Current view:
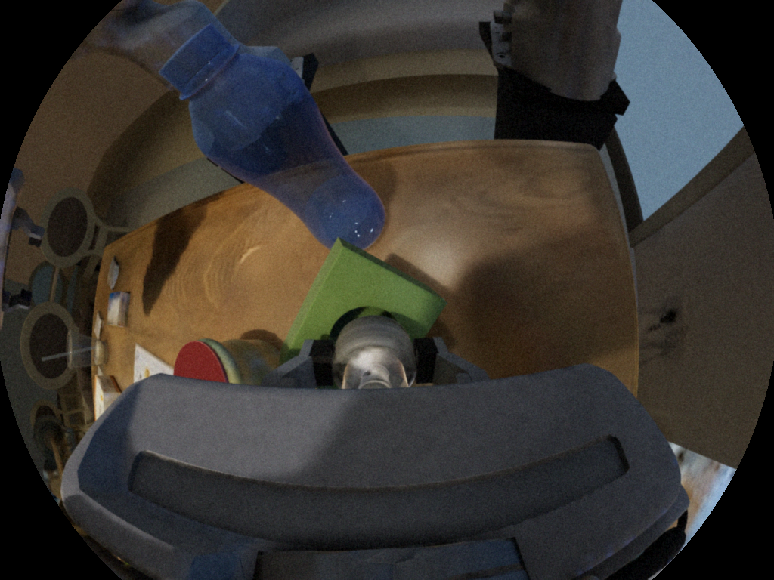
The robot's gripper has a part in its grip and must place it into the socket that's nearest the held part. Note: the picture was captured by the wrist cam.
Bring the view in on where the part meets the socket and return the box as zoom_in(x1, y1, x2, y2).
zoom_in(300, 270, 450, 420)
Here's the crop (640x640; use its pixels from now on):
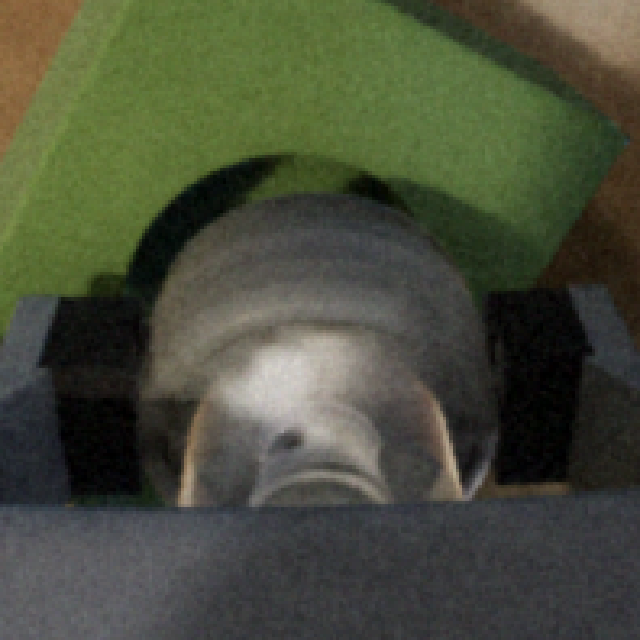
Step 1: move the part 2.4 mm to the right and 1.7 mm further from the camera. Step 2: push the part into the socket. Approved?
No. That move goes the wrong way. Swing the part's tail end 11 deg to the right and 4 deg further from the camera, pivoting on its leading end. Move the part 2.4 mm to the left and 1.7 mm further from the camera. Then guide it straight in.
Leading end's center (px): (314, 332)
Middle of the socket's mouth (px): (280, 296)
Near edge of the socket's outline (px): (229, 164)
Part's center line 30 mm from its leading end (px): (319, 489)
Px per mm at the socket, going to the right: 7.5
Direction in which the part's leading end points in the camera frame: [-0.06, -0.35, 0.93]
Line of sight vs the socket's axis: 33 deg
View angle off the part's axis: 33 deg
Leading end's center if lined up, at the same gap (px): (299, 349)
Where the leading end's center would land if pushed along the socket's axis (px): (293, 280)
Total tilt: 11 deg
